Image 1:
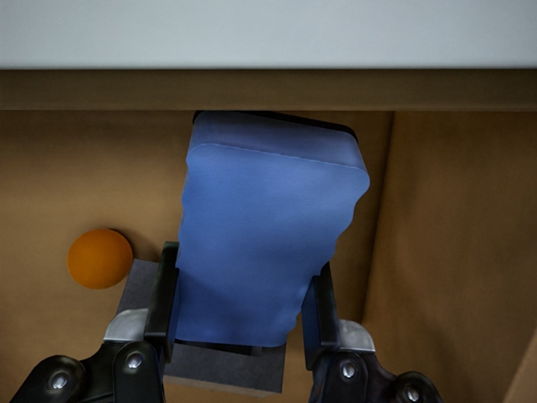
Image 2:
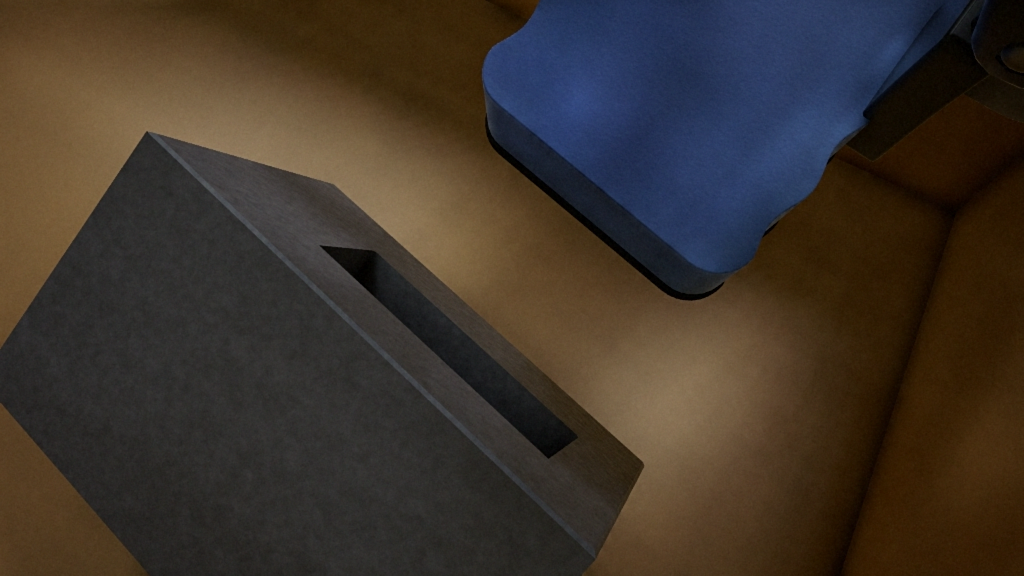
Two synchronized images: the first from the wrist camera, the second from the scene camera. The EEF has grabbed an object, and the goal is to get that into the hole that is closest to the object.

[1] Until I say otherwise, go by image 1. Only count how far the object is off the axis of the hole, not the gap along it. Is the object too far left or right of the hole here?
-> right
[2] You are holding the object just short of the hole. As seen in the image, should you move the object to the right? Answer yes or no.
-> No
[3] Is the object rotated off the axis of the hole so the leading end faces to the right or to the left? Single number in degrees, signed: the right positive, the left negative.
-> -1
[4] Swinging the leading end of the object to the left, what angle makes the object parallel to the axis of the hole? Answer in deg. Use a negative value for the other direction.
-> -1
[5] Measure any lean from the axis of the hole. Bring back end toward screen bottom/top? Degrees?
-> Toward screen bottom, 17°
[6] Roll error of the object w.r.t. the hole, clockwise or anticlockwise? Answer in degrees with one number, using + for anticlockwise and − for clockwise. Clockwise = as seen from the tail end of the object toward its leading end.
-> 5
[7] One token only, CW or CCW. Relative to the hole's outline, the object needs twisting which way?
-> CW
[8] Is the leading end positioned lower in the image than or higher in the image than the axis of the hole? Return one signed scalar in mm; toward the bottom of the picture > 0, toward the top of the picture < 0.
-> 4
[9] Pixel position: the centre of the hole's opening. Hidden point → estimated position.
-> (216, 328)
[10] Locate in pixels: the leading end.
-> (228, 322)
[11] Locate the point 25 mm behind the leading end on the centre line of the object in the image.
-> (237, 293)
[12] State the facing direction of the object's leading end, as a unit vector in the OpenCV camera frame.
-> [-0.22, 0.72, 0.66]
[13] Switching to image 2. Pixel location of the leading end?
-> (582, 204)
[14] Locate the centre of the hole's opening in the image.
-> (452, 343)
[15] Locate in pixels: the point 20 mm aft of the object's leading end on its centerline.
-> (660, 117)
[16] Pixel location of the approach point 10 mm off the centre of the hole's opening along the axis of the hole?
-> (486, 299)
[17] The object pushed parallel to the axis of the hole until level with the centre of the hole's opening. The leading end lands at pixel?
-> (459, 357)
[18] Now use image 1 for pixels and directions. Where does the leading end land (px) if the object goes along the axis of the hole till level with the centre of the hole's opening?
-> (221, 335)
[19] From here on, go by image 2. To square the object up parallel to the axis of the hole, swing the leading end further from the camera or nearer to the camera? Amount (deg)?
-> 17 deg further
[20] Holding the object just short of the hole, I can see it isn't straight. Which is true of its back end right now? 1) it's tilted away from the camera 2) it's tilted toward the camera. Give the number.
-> 1
